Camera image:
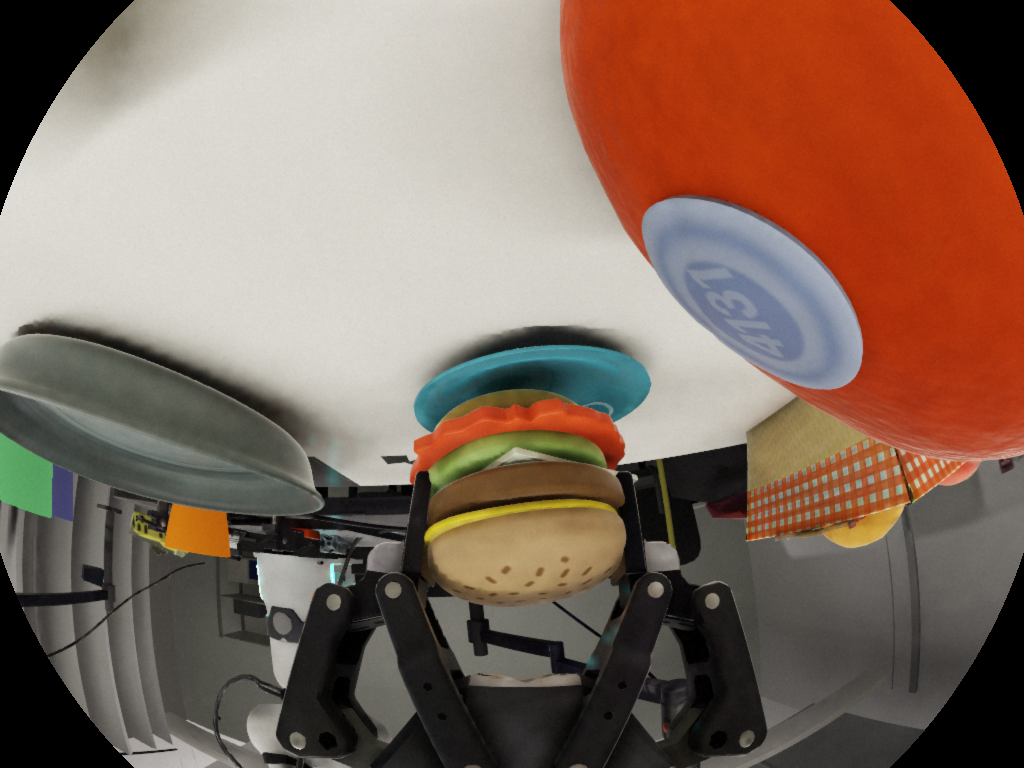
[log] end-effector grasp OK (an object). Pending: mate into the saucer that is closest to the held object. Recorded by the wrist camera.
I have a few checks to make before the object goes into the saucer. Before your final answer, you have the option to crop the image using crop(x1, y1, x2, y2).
crop(220, 150, 690, 620)
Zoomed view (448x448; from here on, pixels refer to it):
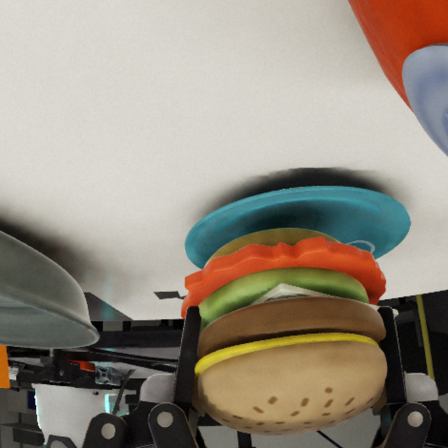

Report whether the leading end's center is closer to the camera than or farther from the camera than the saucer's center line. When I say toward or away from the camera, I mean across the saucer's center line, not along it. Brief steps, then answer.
Leading end at (277, 270), saucer at (301, 247)
Gap along the axis ≈ 10.2 mm
Pushed straight in, it lands at (275, 248)
Its miss has a component of 3.1 px closer to the camera
Scale that way ≈ 0.85 px/mm
Offset = 3.1 / 0.85 = 3.6 mm
Final answer: Closer

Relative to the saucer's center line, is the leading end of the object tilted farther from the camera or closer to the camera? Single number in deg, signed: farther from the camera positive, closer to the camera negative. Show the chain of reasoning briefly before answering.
If it were straight, the object would be seen about 72° from end-on
It's seen about 57° from end-on
Its back end leans 72 - 57 = 15° closer to the camera, so its leading end points farther from the camera
Final answer: 15

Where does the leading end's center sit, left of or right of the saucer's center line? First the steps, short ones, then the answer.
Leading end at (277, 270), saucer at (301, 247)
Gap along the axis ≈ 10.2 mm
Pushed straight in, it lands at (275, 248)
Its miss has a component of 26.4 px left
Scale that way ≈ 2.32 px/mm
Offset = 26.4 / 2.32 = 11.4 mm
Final answer: Left

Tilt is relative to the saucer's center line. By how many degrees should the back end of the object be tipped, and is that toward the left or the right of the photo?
2°, toward the left.

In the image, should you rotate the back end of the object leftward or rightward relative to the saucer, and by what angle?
Leftward, 2°

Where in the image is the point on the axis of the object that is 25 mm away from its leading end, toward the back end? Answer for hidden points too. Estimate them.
(284, 325)

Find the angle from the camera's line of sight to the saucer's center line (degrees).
69

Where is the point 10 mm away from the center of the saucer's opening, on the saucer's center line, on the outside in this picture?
(304, 269)
